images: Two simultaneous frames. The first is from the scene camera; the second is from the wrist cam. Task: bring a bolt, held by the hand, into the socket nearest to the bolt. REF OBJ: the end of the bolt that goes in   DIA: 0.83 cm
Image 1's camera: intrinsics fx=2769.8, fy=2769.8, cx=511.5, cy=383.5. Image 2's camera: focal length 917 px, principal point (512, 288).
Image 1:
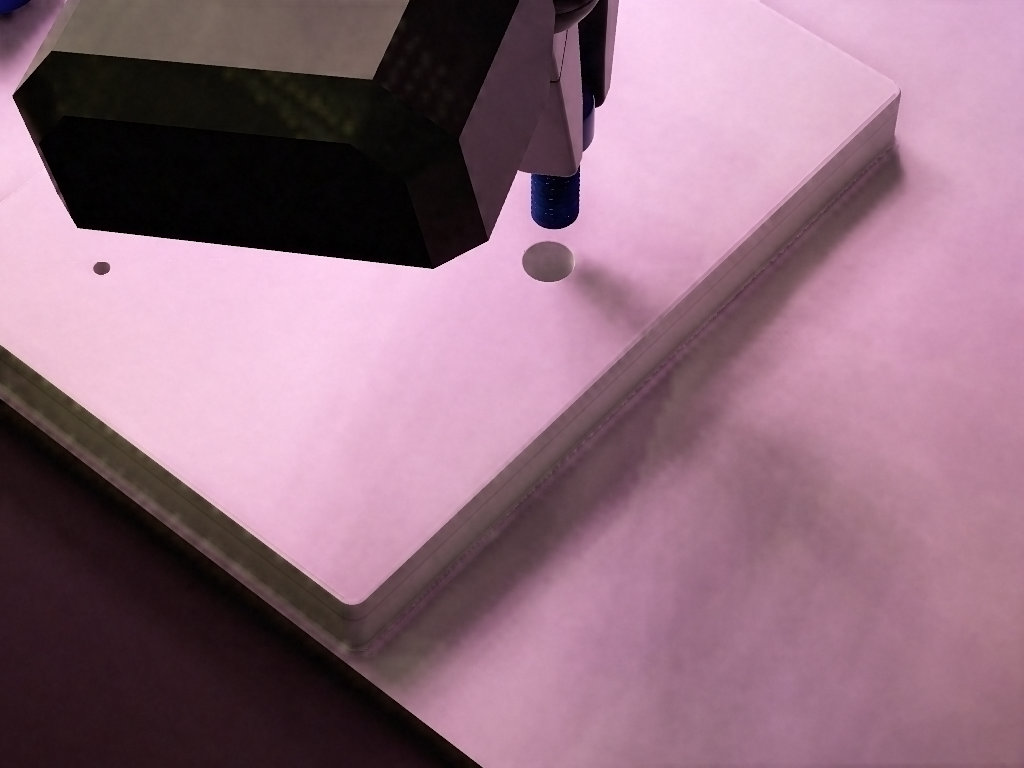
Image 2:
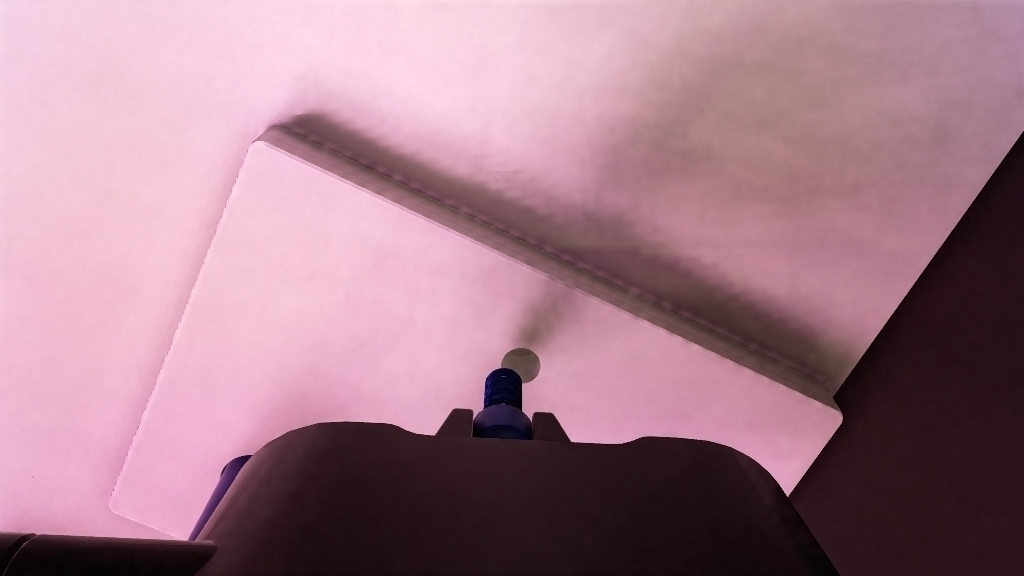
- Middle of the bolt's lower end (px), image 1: (555, 213)
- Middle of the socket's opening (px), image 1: (548, 261)
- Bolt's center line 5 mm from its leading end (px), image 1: (555, 193)
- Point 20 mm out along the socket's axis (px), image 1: (549, 185)
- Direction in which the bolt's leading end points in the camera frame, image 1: [0.00, 0.61, 0.79]
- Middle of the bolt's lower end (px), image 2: (503, 383)
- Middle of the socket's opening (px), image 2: (521, 366)
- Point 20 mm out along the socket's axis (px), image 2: (521, 409)
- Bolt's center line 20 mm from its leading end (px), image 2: (501, 429)
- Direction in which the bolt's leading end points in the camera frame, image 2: [0.02, -0.38, 0.93]
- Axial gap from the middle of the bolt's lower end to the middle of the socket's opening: 8.5 mm
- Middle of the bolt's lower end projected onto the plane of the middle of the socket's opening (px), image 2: (504, 365)
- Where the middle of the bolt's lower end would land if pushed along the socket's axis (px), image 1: (554, 244)
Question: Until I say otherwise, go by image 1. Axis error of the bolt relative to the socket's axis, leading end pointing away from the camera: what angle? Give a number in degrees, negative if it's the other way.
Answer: -1
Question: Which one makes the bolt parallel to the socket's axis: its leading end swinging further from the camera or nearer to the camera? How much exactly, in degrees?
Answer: Further, 1°
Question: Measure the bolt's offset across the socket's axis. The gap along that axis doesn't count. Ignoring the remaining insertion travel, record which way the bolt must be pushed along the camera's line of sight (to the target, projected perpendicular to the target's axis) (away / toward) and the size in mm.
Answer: Toward, 3.8 mm
